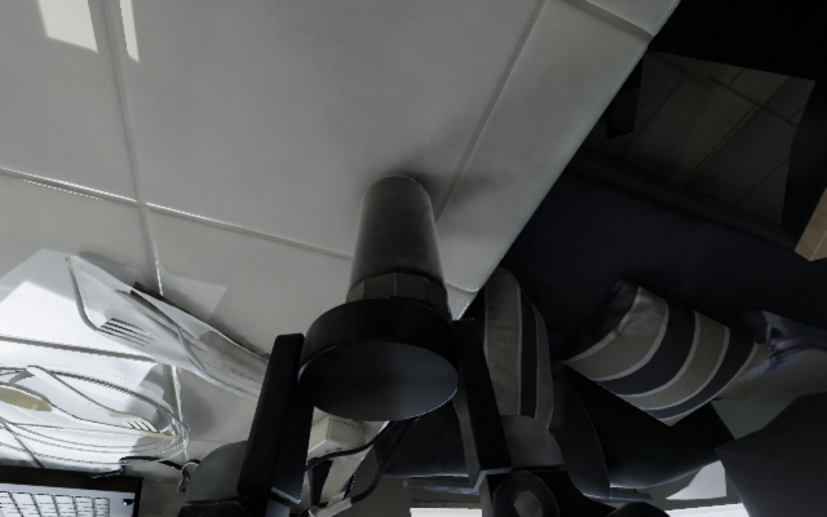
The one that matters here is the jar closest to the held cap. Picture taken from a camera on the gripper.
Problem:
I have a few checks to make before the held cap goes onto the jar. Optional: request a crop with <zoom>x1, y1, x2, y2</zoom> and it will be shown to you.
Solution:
<zoom>270, 200, 510, 440</zoom>
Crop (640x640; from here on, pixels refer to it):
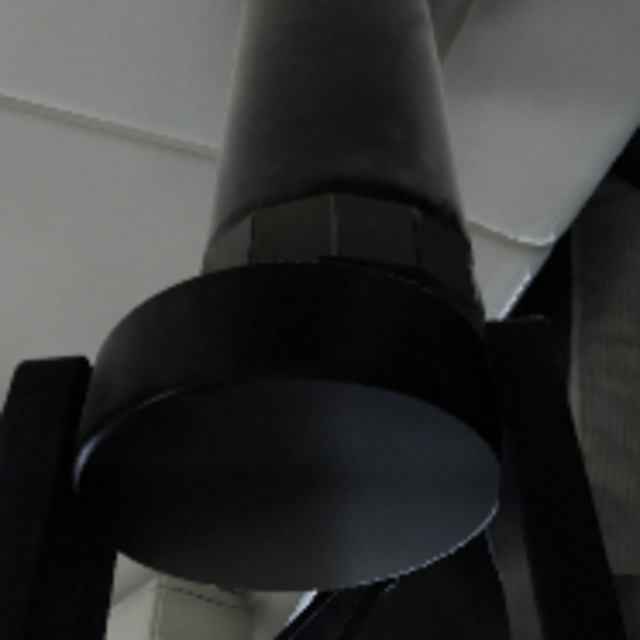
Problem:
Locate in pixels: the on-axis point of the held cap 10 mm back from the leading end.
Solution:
x=295, y=474
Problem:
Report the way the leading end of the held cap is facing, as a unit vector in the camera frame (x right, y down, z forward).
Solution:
[-0.06, -0.65, 0.76]
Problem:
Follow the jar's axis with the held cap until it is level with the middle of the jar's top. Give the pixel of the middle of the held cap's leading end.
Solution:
x=299, y=326
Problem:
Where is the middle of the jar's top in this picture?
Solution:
x=339, y=363
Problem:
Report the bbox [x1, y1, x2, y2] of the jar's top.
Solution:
[187, 255, 490, 448]
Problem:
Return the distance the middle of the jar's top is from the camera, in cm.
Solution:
11.3 cm
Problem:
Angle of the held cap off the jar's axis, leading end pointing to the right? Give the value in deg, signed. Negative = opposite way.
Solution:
-1
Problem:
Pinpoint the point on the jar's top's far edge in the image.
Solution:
x=336, y=449
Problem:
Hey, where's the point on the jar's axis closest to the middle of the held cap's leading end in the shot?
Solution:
x=340, y=429
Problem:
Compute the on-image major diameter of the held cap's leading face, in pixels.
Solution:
399 px
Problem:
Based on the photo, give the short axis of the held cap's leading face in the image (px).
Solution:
234 px
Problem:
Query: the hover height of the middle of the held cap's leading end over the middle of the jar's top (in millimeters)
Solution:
9.7 mm
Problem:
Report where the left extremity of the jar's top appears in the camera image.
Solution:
x=183, y=363
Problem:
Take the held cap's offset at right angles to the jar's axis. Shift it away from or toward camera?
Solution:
Away
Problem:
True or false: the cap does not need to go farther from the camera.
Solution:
False
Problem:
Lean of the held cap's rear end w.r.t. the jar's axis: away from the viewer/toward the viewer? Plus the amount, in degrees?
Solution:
Away, 1°
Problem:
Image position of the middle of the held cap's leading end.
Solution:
x=296, y=393
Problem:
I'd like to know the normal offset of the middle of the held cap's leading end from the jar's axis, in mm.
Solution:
8.9 mm
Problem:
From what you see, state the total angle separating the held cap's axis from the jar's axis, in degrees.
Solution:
2°
